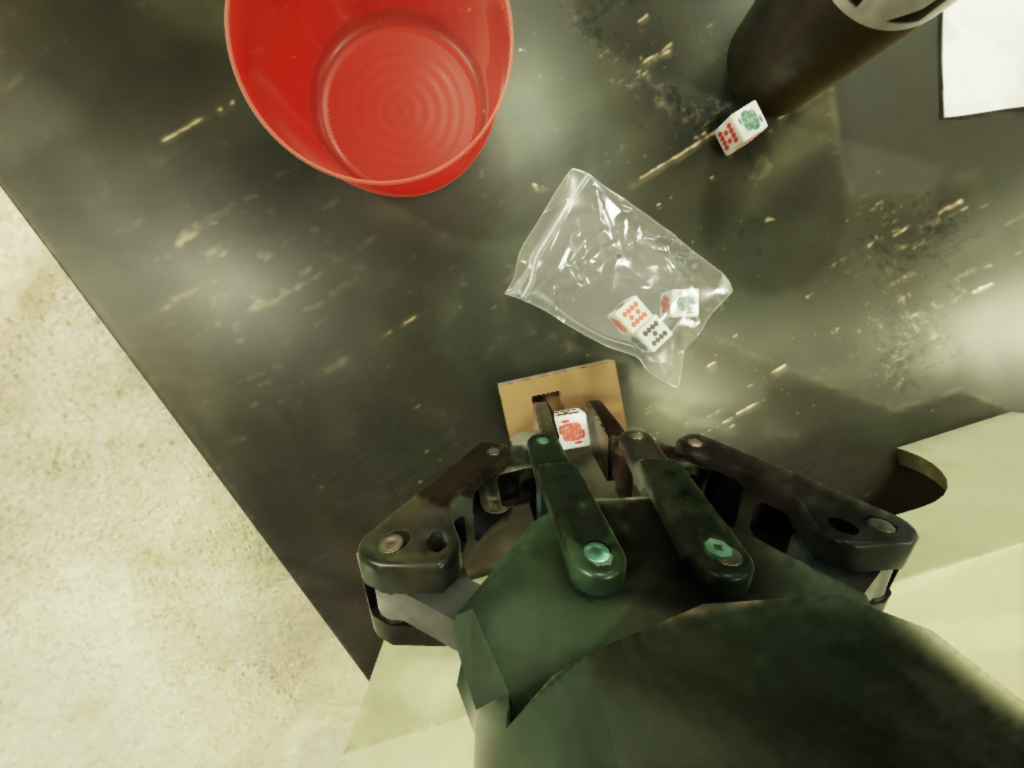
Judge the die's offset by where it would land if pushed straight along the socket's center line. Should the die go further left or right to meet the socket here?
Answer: left
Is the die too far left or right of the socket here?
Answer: right
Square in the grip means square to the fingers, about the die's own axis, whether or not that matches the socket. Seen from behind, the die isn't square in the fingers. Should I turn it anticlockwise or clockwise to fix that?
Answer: clockwise
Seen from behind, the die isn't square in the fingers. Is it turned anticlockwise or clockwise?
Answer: anticlockwise
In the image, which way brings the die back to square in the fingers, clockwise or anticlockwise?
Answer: clockwise
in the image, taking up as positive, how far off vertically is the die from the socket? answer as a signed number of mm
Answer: -4 mm
